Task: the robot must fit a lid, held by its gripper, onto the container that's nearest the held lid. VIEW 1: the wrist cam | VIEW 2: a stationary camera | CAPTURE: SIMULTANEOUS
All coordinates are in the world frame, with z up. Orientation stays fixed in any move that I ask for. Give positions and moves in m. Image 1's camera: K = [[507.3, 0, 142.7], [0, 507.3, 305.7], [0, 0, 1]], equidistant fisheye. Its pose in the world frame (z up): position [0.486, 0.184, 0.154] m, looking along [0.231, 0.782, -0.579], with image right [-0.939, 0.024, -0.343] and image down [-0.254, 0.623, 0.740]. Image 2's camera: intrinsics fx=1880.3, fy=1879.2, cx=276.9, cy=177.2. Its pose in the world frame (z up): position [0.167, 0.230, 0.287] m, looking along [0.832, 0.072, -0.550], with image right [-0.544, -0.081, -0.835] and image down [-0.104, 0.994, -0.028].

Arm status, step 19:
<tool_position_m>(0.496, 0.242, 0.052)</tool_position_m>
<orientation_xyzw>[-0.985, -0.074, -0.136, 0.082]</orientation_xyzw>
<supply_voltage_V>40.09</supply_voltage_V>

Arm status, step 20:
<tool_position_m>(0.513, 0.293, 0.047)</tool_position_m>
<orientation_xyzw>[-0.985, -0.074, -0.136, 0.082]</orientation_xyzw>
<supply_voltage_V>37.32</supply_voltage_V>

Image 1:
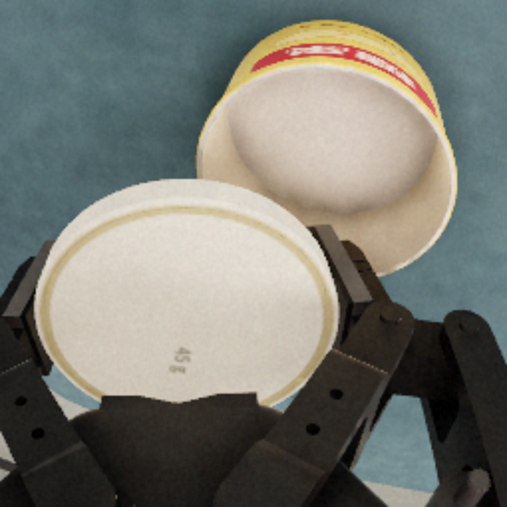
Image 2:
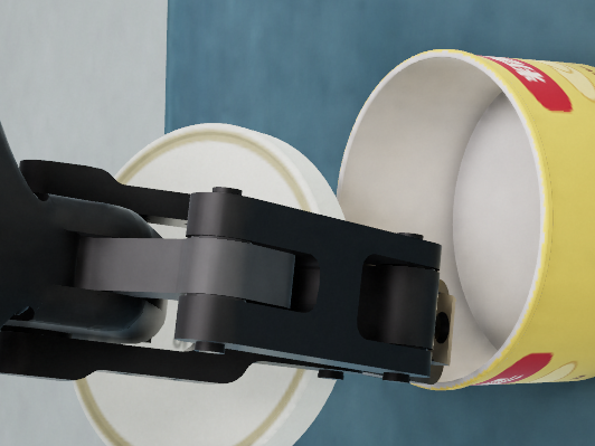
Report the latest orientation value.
[-0.985, -0.074, -0.136, 0.082]

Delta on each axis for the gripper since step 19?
(0.017, 0.051, -0.005)

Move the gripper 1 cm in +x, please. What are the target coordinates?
(0.523, 0.293, 0.047)
